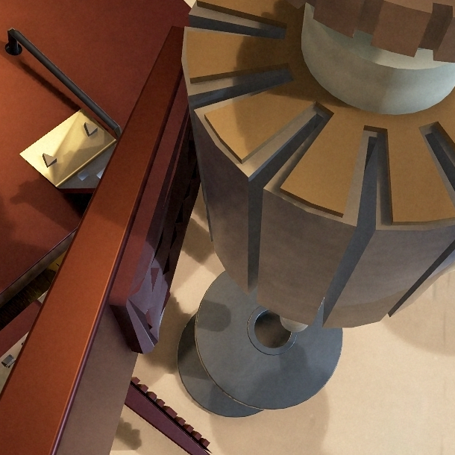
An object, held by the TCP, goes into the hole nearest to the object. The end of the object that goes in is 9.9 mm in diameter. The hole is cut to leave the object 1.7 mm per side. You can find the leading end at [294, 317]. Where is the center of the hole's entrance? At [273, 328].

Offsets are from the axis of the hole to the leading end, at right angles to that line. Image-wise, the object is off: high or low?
Low
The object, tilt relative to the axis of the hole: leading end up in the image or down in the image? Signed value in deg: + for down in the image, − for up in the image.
2
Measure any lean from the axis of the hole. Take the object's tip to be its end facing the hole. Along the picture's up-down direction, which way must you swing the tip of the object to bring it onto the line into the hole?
Upward
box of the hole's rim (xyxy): [254, 309, 291, 347]
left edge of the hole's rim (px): [254, 327]
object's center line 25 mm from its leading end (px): [302, 294]
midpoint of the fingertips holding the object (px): [350, 111]
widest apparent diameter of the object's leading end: 31 px
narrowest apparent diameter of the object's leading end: 30 px
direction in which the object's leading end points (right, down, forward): [-0.10, 0.42, 0.90]
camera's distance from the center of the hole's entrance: 19.2 cm
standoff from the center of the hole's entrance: 0.0219 m
